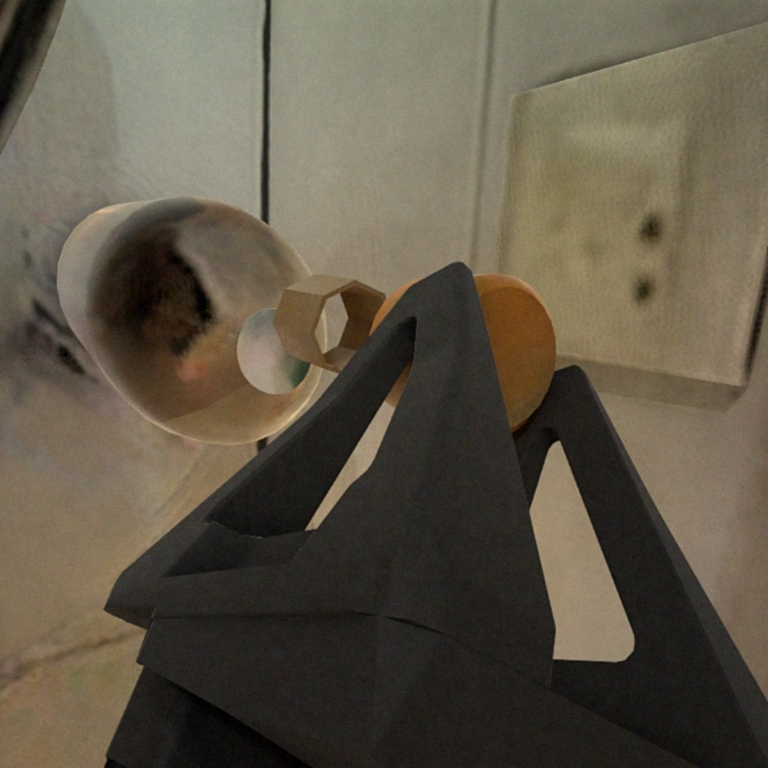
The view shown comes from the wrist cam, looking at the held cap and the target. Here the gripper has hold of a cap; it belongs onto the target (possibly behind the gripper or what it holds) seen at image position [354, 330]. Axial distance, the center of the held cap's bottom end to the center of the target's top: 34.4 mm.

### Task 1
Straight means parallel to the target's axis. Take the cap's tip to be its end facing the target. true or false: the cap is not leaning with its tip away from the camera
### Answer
false
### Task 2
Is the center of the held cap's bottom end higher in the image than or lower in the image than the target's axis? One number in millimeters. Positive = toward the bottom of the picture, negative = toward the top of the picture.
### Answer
-0.2
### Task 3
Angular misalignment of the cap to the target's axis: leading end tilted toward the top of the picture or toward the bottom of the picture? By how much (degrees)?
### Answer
down, 2 degrees
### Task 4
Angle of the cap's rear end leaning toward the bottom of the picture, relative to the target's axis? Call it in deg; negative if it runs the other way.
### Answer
-2
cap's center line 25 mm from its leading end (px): (496, 362)
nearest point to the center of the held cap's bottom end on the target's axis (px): (427, 349)
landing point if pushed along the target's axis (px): (355, 329)
